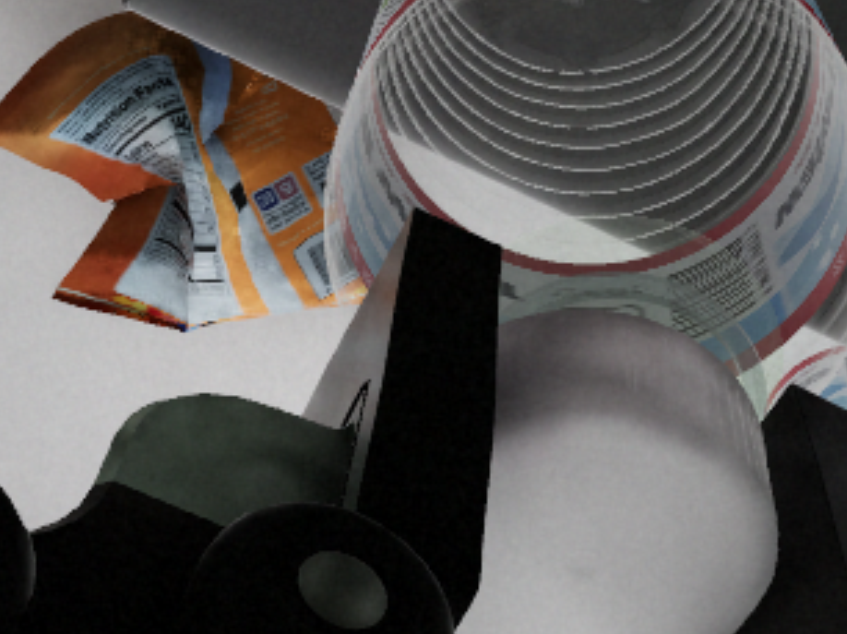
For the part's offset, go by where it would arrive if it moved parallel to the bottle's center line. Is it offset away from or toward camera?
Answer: Toward
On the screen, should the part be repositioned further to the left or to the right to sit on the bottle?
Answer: It should be repositioned further to the right.
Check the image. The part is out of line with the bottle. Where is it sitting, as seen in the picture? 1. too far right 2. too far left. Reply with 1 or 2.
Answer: 2
